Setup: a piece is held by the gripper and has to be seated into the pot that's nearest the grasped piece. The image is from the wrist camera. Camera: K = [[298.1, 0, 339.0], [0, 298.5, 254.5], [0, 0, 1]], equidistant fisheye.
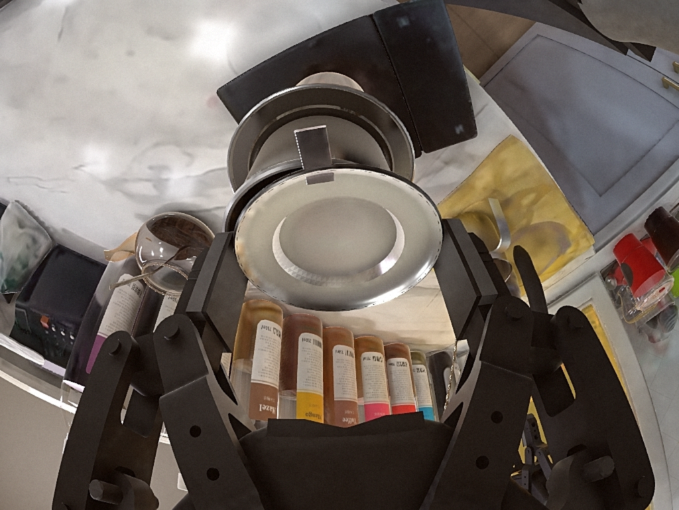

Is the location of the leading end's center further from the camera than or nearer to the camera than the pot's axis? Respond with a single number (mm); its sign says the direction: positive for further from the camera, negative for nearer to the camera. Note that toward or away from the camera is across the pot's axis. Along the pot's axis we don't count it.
-6.0

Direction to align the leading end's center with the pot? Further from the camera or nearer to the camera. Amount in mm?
further, 6.0 mm

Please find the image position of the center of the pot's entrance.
[319, 247]

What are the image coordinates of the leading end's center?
[338, 237]

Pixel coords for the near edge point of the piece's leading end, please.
[339, 187]

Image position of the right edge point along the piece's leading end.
[398, 236]

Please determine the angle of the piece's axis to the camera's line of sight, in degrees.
46°

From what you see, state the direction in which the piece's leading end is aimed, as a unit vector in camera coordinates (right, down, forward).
[-0.04, -0.76, 0.65]

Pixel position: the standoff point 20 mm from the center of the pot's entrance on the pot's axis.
[318, 290]

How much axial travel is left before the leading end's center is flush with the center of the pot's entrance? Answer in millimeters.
1.0 mm

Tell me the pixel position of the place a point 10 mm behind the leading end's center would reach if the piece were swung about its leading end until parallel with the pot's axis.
[338, 258]

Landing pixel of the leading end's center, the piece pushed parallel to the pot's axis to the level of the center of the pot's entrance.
[337, 235]

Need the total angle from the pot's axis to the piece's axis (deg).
1°
